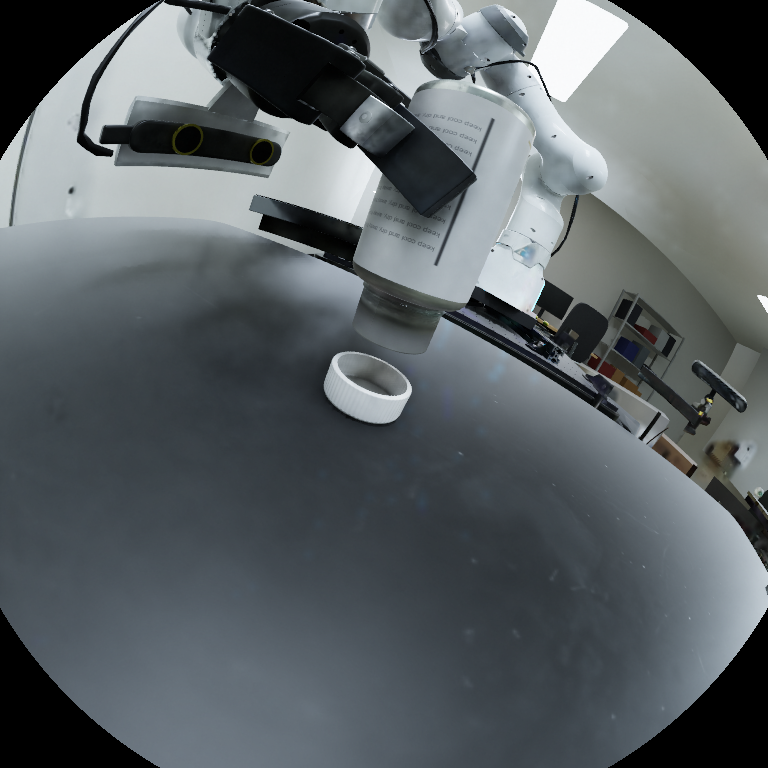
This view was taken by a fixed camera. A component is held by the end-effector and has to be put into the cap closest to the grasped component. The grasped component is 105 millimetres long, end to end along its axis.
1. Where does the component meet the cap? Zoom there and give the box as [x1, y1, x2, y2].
[200, 70, 600, 470]
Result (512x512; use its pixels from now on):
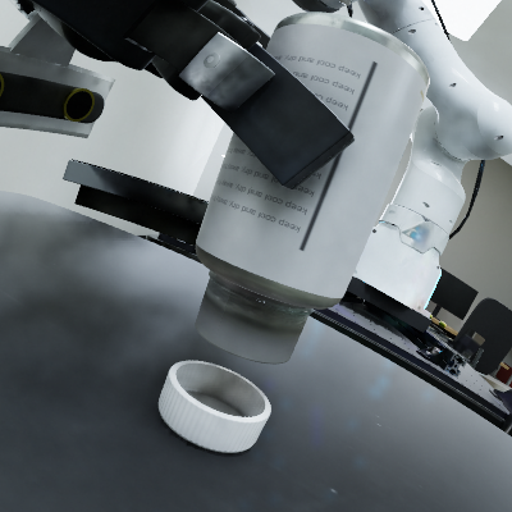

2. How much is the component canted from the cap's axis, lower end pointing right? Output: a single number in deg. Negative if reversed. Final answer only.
3.5

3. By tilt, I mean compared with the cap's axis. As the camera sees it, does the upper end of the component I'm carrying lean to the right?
No

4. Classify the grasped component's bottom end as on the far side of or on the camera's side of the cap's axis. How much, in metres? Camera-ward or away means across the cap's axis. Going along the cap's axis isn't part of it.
far side, 0.001 m

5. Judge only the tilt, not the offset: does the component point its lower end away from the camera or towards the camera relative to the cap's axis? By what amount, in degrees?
away, 3.1 deg

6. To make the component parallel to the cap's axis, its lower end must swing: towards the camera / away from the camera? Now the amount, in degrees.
towards, 3.1 deg
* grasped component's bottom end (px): (243, 338)
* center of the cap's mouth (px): (221, 388)
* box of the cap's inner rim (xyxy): [176, 363, 265, 416]
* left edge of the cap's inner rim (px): (177, 368)
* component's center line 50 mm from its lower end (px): (296, 199)
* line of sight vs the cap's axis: 65.2 deg
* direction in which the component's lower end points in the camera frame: [-0.32, 0.81, 0.48]
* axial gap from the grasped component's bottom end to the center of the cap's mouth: 0.020 m
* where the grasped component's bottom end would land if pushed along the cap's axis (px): (221, 387)
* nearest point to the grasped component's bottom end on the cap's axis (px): (243, 338)
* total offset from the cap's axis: 0.001 m
